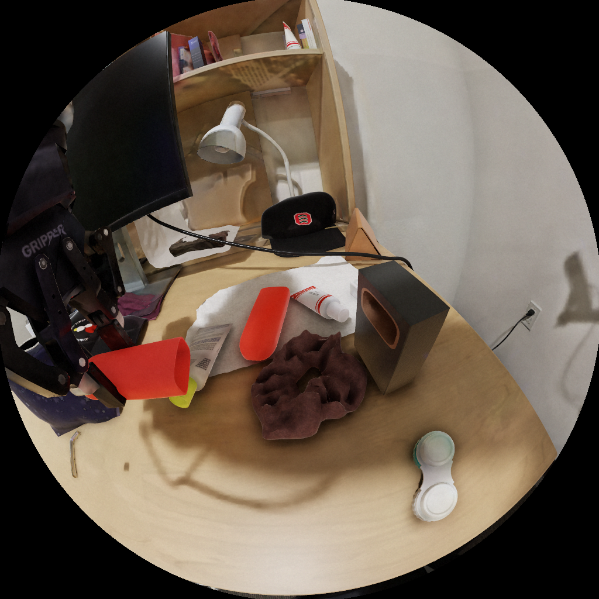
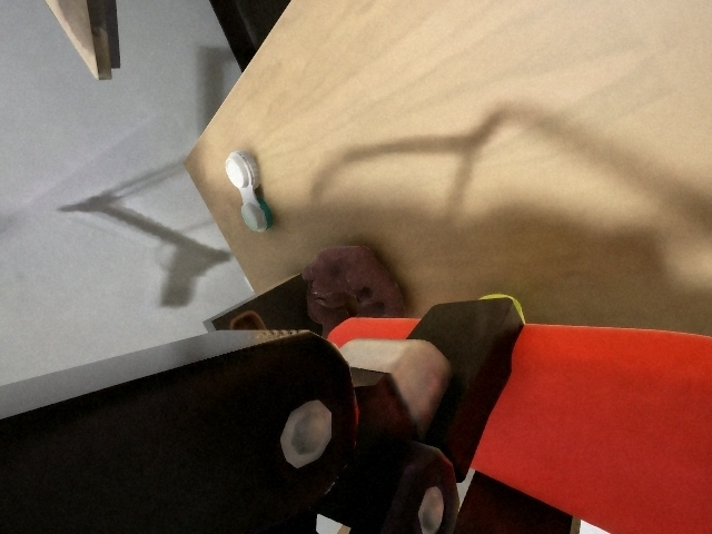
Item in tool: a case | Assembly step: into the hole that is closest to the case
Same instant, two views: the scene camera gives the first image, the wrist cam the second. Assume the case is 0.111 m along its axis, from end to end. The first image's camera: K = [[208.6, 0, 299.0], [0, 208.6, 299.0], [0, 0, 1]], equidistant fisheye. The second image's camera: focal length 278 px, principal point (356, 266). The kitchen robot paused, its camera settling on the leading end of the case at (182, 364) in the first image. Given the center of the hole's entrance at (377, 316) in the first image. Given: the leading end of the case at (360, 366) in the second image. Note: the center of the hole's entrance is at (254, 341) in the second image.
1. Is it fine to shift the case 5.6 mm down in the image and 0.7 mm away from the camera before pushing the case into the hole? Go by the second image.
Not yet. That move goes the wrong way. Swing the case's rear end 3° up in the image and 3° away from the camera, pivoting on its leading end. Shift the case 5.6 mm up in the image and 0.7 mm away from the camera. Then slide it straight in.
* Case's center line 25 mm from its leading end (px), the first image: (152, 369)
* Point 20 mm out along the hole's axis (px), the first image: (351, 326)
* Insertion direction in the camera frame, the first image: [0.95, -0.27, 0.13]
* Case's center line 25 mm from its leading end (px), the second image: (402, 377)
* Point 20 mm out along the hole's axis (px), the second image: (264, 342)
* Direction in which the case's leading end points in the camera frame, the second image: [-0.57, 0.14, 0.81]
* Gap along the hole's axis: 133.4 mm
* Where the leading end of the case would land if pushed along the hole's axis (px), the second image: (252, 348)
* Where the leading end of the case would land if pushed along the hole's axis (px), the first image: (375, 308)
